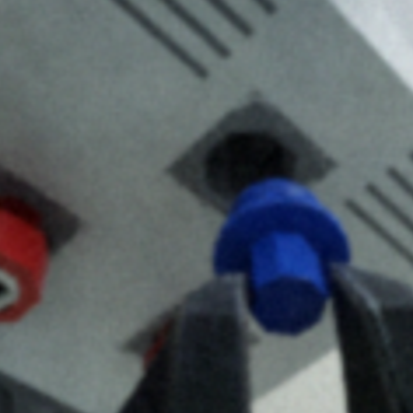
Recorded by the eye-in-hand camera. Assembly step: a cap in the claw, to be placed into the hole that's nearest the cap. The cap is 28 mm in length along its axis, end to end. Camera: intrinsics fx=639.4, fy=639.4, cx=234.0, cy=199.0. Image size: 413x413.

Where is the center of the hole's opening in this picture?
(247, 171)
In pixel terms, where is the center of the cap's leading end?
(274, 218)
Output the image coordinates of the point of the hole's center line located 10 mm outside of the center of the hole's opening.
(251, 197)
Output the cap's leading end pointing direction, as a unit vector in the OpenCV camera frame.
[-0.02, -0.45, 0.89]
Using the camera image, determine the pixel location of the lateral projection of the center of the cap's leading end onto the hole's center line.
(255, 232)
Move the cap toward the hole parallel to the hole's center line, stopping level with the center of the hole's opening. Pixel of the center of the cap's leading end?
(263, 158)
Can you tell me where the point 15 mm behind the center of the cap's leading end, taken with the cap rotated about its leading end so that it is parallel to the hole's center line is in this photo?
(284, 272)
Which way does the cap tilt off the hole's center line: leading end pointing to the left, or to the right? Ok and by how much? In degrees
1° right
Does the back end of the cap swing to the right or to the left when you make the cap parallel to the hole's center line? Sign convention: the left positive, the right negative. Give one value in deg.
-1
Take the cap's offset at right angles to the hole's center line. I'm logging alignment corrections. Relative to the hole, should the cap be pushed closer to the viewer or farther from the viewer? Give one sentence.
It should be pushed farther from the viewer.
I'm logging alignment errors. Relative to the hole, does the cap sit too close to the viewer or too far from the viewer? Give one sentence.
It sits too close to the viewer.
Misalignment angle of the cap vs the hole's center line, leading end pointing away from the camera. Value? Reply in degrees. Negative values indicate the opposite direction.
10
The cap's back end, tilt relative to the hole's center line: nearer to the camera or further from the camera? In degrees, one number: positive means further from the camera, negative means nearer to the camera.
-10
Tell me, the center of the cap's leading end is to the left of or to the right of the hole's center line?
Right
